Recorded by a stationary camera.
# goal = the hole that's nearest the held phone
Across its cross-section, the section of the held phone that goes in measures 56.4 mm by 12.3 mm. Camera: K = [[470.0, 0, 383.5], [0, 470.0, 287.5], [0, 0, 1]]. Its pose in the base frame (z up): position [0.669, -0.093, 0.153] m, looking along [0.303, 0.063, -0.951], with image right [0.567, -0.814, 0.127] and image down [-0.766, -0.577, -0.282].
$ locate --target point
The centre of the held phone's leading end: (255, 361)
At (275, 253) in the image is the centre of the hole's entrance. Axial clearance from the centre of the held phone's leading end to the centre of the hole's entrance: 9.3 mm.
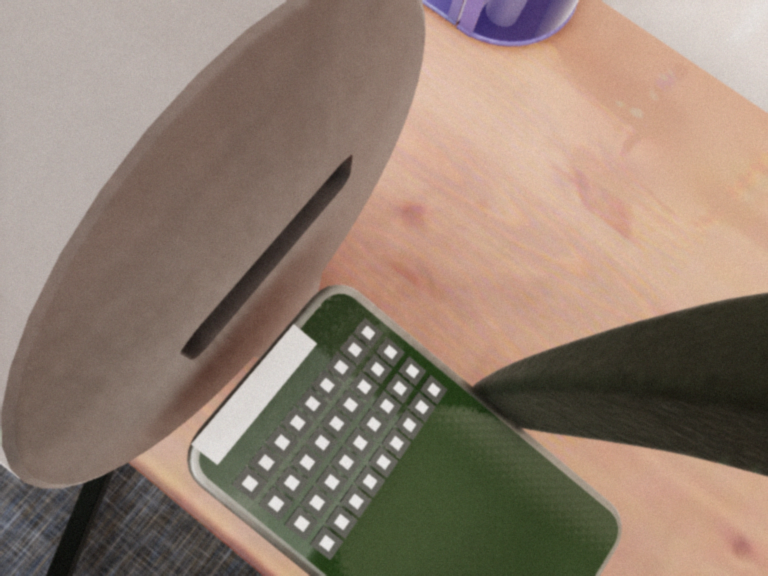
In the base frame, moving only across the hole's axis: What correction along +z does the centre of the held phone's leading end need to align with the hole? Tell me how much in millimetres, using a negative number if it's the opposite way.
12.5
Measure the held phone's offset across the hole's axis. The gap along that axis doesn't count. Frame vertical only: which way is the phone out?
Toward the bottom
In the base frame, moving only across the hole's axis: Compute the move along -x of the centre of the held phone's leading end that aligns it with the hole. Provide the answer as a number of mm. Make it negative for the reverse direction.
-20.9
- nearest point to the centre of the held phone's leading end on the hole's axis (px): (309, 277)
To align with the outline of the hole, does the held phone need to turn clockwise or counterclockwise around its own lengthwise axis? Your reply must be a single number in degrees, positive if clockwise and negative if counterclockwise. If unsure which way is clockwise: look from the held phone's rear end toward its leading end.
1
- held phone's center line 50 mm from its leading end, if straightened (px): (430, 490)
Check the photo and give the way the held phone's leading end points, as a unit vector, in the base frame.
[0.02, 0.97, 0.23]
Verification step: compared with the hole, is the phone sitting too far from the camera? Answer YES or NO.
YES
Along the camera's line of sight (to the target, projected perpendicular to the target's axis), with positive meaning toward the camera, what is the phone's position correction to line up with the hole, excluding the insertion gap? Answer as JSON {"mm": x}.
{"mm": 9.7}
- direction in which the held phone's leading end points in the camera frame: [-0.75, -0.64, -0.15]
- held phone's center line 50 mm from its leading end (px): (414, 485)
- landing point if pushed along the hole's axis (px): (224, 338)
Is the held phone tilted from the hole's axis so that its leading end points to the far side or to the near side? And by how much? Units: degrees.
near side, 13 degrees
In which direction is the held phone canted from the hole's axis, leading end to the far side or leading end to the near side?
near side
